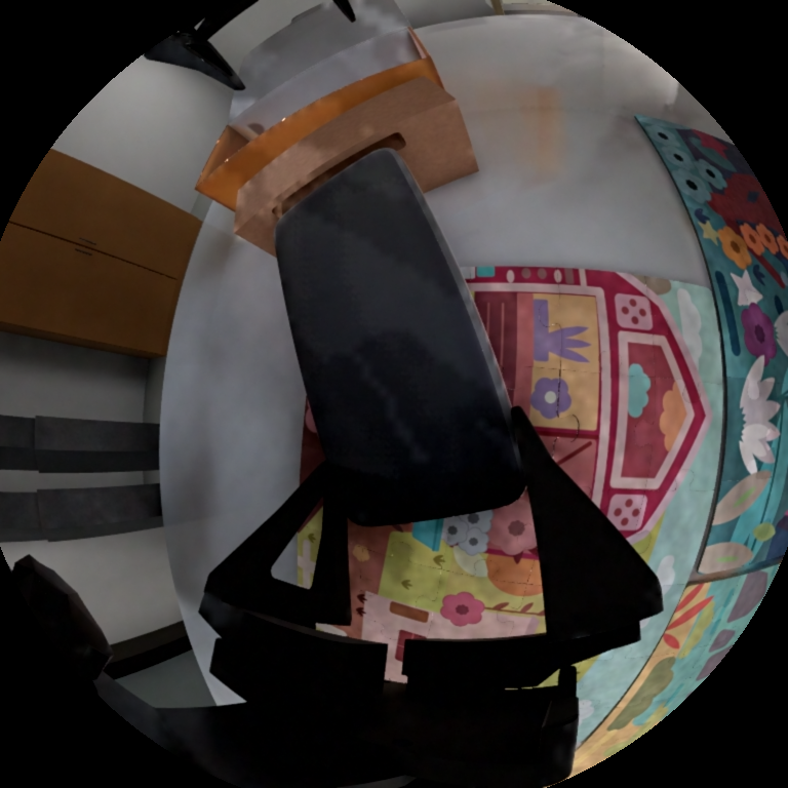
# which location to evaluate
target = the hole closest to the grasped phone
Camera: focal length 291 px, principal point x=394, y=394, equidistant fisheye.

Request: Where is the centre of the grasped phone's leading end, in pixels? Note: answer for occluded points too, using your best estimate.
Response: x=329, y=185
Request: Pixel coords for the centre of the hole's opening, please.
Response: x=334, y=175
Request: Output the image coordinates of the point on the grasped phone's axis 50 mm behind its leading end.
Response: x=350, y=251
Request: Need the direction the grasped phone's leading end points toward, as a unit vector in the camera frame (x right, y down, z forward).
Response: [-0.30, -0.95, 0.09]
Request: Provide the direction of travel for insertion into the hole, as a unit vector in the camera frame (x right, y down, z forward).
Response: [-0.26, -0.94, 0.21]
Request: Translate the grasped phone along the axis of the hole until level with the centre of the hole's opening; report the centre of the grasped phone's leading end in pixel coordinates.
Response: x=328, y=183
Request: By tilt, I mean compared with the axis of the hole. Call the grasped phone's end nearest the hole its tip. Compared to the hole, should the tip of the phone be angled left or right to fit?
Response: Right.
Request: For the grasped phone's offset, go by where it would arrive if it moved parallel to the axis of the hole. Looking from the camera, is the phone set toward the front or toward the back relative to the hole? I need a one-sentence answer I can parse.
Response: It is set toward the back.
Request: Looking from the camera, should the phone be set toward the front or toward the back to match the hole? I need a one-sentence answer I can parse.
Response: It should be set toward the front.
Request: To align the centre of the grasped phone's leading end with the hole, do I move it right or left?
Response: Right
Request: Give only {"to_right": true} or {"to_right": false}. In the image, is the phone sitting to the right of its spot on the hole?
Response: {"to_right": false}
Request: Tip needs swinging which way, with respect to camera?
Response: Away from the camera.
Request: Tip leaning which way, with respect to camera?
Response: Toward the camera.
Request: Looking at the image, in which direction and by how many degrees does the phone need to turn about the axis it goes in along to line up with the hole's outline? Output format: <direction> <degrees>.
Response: clockwise 4
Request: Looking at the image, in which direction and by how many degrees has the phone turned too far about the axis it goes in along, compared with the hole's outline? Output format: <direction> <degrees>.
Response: counterclockwise 4
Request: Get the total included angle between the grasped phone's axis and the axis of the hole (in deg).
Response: 7°
